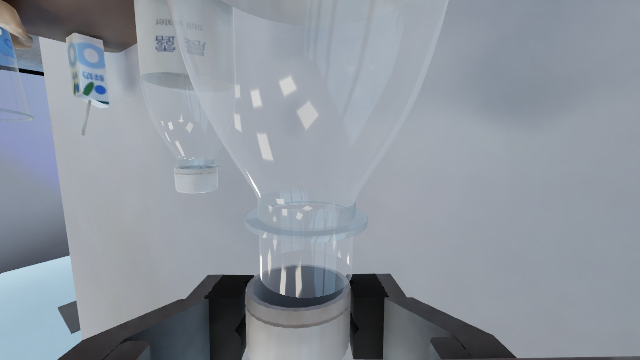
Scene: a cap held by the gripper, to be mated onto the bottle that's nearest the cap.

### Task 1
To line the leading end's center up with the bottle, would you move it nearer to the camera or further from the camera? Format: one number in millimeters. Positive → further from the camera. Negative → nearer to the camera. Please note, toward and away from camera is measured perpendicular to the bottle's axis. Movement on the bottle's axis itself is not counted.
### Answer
-3.1
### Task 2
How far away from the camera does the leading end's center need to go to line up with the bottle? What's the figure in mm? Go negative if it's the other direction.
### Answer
-3.1
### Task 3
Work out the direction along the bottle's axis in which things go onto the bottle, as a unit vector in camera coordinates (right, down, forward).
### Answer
[0.02, -0.99, -0.15]
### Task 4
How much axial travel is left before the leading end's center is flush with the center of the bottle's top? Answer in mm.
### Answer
20.5 mm
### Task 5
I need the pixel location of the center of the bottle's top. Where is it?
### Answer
[307, 221]
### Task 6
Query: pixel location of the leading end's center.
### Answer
[299, 283]
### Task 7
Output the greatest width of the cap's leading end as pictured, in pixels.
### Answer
105 px
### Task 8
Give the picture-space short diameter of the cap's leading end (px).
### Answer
48 px
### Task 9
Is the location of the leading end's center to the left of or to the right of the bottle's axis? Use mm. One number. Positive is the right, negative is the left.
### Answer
-2.1
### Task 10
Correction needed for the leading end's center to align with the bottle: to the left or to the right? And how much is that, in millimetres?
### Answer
right, 2.1 mm
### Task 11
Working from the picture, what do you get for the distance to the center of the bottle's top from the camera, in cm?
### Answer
7.0 cm
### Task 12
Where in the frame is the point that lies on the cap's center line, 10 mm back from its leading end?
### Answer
[298, 315]
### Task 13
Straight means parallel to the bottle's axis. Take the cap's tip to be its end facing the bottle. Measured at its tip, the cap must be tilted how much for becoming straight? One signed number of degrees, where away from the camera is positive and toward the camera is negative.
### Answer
-7°
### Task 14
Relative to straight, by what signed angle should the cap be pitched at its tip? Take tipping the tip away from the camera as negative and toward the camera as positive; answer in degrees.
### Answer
+7°
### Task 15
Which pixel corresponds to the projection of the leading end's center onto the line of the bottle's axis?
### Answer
[306, 288]
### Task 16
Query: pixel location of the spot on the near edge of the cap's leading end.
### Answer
[297, 312]
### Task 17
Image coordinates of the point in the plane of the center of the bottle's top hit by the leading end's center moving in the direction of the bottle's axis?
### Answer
[299, 217]
